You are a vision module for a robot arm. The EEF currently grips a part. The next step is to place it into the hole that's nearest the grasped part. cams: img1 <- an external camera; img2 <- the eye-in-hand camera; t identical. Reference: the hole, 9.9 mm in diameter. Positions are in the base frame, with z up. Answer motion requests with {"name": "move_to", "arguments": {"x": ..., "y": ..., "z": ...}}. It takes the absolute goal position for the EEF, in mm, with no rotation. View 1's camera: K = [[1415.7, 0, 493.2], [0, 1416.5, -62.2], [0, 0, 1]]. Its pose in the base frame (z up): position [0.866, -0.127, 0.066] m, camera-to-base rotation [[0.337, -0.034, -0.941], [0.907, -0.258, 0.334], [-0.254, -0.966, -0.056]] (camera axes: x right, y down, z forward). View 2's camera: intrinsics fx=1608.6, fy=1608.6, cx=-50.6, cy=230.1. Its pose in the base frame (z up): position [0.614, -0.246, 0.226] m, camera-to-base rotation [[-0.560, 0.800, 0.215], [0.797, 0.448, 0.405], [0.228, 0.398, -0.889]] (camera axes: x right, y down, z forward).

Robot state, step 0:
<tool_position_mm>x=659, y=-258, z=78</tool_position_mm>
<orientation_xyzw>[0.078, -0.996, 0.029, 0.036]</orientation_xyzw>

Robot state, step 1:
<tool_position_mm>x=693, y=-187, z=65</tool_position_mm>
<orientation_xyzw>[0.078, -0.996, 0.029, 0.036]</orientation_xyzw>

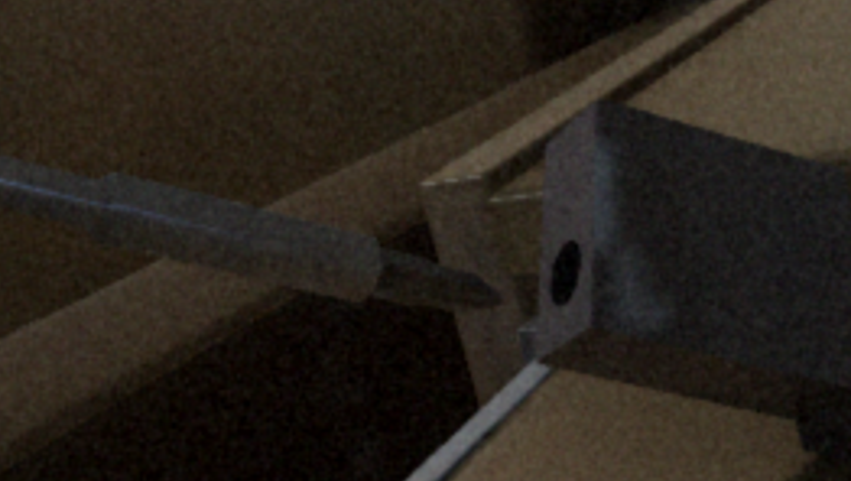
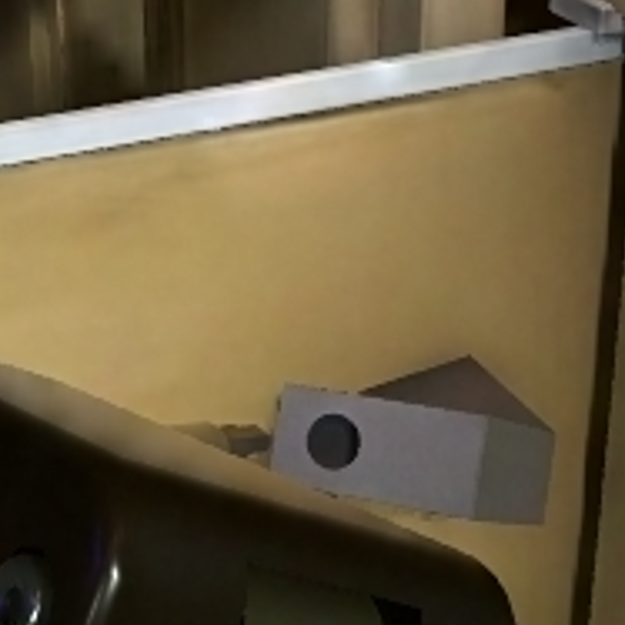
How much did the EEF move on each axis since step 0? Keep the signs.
x=34, y=71, z=-13
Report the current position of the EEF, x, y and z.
x=693, y=-187, z=65
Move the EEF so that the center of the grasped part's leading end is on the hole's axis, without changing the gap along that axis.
{"name": "move_to", "arguments": {"x": 688, "y": -184, "z": 70}}
